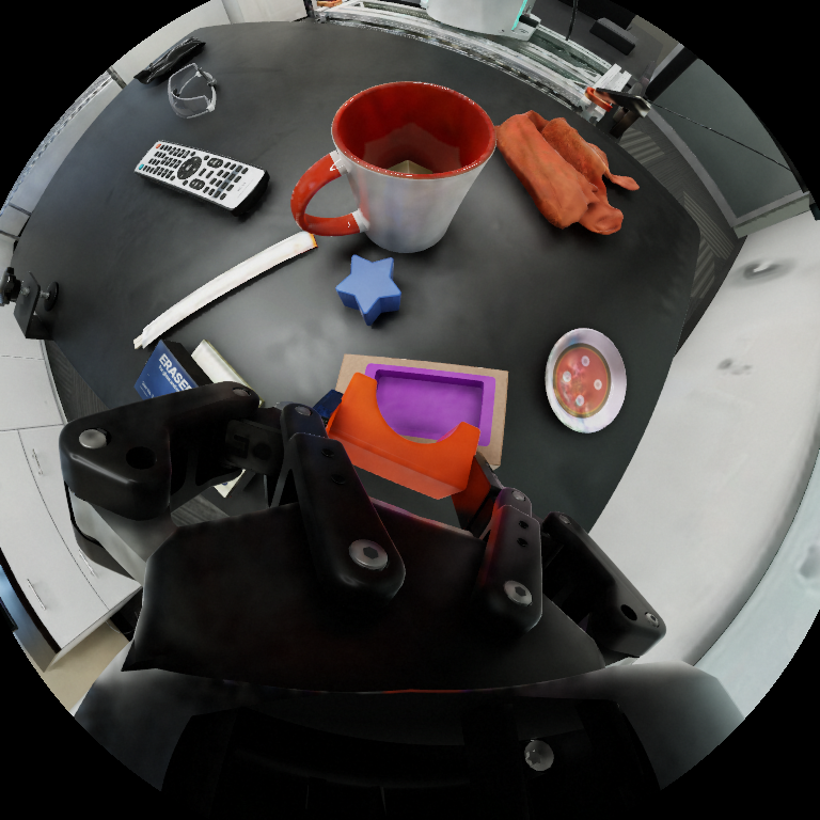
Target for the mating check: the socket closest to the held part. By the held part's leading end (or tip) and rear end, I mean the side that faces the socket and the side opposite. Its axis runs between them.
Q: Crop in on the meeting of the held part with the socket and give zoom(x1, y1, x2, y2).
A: zoom(180, 250, 520, 590)
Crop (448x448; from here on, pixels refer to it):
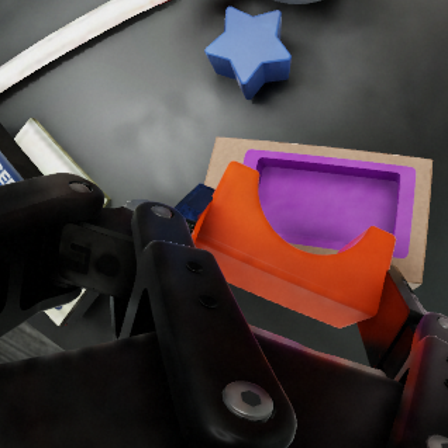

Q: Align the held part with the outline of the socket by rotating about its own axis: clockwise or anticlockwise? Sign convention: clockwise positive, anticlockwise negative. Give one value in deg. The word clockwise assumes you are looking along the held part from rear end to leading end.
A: -10

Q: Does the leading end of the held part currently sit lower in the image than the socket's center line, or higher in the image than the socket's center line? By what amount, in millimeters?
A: 31.9 mm lower

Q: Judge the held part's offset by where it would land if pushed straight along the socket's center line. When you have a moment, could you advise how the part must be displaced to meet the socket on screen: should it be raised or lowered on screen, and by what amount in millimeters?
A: Raised, 31.9 mm

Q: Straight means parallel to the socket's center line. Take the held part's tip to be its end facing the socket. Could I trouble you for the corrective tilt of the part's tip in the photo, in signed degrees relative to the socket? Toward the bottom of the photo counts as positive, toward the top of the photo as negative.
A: -8°

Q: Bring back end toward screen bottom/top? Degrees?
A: Toward screen bottom, 8°

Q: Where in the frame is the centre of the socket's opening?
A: (322, 200)

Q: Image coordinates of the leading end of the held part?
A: (278, 263)

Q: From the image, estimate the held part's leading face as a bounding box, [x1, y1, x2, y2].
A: [185, 196, 360, 330]

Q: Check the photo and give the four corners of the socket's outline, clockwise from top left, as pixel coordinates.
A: (258, 156), (401, 173), (392, 248), (243, 228)

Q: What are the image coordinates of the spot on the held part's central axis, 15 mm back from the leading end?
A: (290, 251)

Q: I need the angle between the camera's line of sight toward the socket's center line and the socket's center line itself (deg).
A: 18

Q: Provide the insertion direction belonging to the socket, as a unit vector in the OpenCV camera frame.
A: [0.12, 0.28, 0.95]

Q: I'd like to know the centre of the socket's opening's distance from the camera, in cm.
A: 18.3 cm

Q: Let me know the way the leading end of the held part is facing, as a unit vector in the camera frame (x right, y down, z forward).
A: [-0.32, 0.39, 0.86]

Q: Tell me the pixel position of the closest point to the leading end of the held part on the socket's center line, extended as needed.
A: (317, 179)

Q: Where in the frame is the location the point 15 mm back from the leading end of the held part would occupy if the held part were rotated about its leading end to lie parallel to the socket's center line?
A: (270, 256)

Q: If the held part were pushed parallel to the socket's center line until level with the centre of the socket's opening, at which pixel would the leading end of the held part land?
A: (289, 272)

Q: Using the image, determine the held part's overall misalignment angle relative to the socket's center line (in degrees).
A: 27
